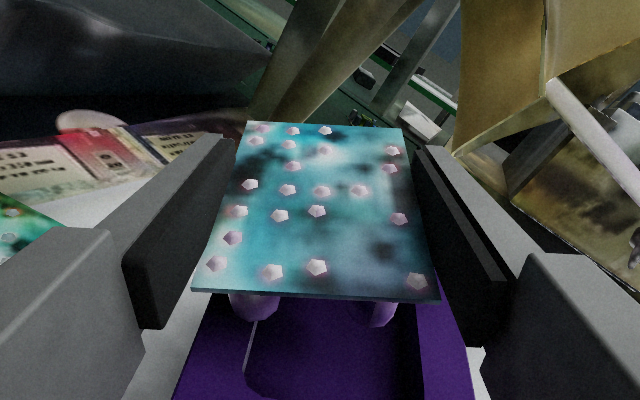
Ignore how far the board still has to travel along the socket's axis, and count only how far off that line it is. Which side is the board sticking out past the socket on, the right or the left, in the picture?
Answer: left
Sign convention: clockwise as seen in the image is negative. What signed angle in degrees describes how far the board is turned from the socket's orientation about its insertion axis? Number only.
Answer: 4
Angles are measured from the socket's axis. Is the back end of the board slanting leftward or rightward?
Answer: It slants leftward.
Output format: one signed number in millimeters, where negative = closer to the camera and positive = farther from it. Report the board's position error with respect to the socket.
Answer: 11
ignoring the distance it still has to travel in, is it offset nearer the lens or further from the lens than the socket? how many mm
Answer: further from the lens, 11 mm
